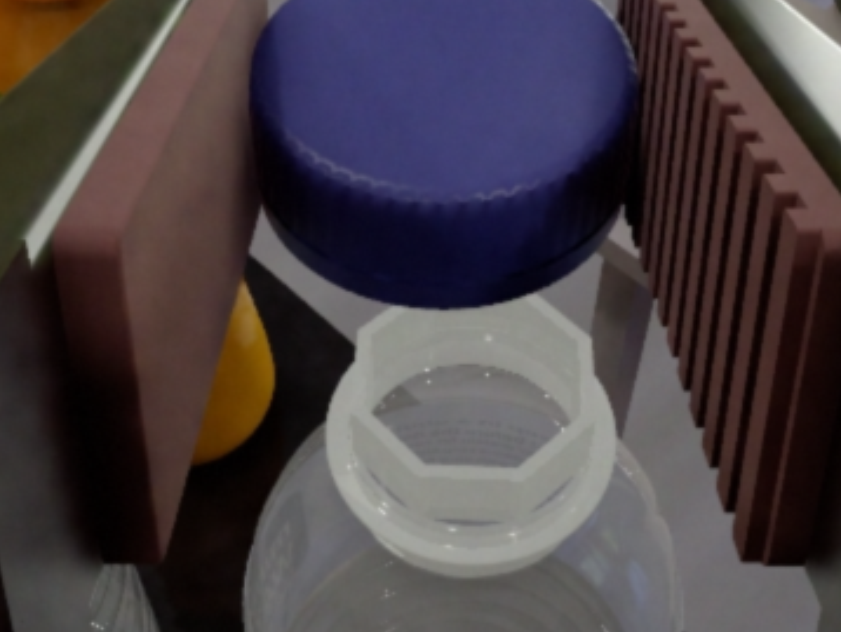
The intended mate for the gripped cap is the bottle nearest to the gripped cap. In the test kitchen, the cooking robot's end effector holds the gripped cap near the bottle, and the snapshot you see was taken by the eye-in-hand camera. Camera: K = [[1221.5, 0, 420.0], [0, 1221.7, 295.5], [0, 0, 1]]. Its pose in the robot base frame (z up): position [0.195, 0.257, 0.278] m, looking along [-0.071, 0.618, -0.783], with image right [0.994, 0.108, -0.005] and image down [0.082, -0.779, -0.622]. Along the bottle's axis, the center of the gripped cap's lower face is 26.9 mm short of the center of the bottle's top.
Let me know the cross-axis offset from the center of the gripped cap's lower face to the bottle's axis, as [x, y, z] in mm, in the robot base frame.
[3.7, -2.4, 0.0]
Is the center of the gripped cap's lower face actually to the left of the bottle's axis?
Yes
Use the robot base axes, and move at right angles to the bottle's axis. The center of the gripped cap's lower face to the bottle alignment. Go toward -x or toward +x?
+x
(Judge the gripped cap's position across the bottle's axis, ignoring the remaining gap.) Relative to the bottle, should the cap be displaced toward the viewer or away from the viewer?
Toward the viewer
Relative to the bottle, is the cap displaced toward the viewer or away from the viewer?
Away from the viewer
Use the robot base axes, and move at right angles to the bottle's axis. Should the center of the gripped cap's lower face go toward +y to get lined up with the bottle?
No
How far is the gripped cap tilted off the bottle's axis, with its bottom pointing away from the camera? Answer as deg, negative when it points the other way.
-0.6
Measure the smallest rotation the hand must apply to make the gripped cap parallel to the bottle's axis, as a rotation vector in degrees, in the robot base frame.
[1, 0, 0]
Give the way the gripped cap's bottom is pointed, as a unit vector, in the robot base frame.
[0.00, -0.01, -1.00]
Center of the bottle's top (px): [473, 374]
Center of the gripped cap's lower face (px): [441, 166]
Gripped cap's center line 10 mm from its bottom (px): [443, 75]
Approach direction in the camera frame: [0.00, 0.62, 0.78]
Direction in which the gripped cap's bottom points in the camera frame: [0.00, 0.63, 0.78]
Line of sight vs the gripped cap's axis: 45.1°
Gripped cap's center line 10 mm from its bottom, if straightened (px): [442, 76]
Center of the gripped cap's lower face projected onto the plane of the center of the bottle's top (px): [439, 351]
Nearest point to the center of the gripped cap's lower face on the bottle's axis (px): [482, 190]
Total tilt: 0.6°
